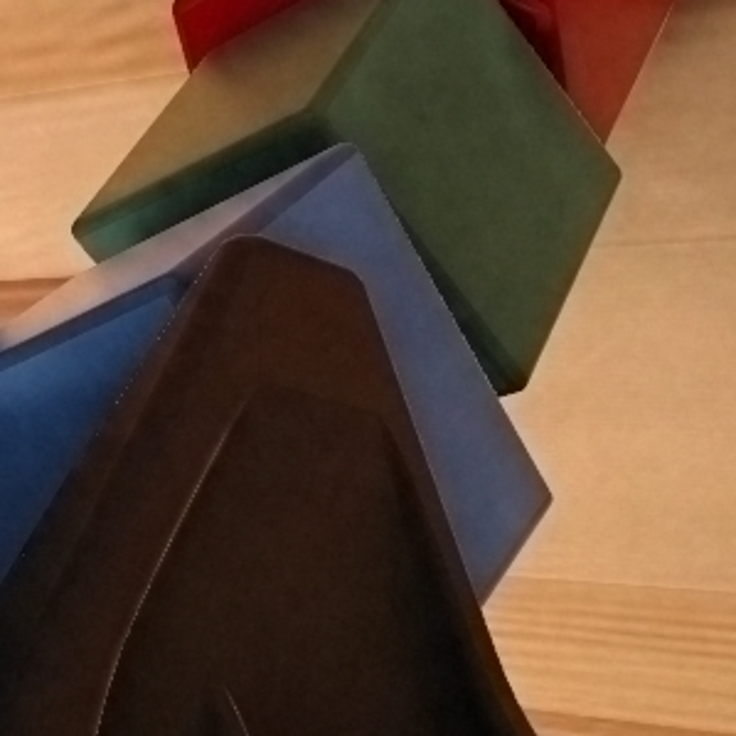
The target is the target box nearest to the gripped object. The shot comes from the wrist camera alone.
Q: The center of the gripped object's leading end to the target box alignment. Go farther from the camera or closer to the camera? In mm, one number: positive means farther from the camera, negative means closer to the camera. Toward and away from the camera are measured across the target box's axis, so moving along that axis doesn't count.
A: 2.4
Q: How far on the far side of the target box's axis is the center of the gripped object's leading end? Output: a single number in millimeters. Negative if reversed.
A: -2.4
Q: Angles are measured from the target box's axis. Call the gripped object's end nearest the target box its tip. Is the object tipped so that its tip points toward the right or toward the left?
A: Its tip points toward the right.
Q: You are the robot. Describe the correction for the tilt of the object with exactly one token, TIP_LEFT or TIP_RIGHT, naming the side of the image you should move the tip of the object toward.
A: TIP_LEFT
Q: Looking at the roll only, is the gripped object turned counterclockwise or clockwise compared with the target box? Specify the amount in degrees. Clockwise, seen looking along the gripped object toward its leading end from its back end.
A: 0 deg
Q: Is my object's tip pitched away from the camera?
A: Yes.
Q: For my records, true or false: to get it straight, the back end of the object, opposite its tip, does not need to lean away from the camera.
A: False
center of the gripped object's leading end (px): (304, 379)
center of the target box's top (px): (282, 309)
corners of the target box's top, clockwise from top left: (59, 231), (309, 109), (532, 396), (261, 472)
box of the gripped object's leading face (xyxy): [76, 132, 563, 591]
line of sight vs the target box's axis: 47 deg
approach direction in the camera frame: [0.49, -0.60, 0.63]
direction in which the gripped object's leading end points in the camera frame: [0.54, -0.35, 0.76]
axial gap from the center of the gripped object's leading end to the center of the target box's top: 7.5 mm
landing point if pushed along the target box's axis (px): (339, 319)
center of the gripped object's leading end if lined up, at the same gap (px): (245, 368)
